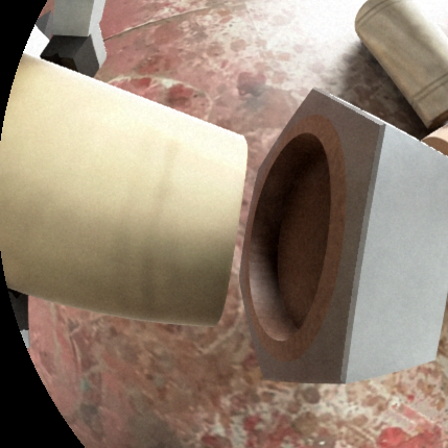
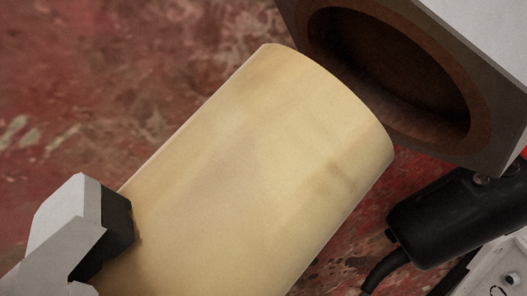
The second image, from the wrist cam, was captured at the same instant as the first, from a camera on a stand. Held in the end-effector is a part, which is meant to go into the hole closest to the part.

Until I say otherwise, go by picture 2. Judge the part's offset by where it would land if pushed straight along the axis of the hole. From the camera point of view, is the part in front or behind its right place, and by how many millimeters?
Behind, 7.7 mm
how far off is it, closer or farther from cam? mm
farther, 7.7 mm
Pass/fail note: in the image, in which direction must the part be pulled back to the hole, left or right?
Right
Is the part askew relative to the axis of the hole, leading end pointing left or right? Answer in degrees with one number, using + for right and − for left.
0
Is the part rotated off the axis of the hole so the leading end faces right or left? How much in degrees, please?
0°
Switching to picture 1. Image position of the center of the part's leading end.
(220, 229)
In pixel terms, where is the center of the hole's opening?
(276, 233)
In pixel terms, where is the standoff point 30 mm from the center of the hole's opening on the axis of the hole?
(171, 210)
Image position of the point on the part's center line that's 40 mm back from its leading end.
(97, 198)
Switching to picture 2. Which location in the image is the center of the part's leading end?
(324, 104)
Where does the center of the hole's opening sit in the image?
(379, 81)
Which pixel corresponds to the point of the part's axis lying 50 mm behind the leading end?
(223, 217)
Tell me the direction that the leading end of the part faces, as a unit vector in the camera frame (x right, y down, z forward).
[0.67, -0.74, 0.06]
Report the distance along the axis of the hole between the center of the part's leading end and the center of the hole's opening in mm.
14.5 mm
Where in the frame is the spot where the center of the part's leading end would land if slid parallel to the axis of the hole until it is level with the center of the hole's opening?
(352, 72)
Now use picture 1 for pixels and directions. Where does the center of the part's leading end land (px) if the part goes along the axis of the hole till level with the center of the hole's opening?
(264, 238)
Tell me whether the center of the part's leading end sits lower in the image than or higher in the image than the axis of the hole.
Lower
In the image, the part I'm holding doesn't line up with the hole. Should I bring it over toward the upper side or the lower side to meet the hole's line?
upper
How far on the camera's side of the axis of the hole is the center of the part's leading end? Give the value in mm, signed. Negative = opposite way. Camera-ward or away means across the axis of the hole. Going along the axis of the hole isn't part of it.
-11.1
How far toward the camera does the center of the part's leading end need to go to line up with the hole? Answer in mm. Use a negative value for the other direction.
+11.1
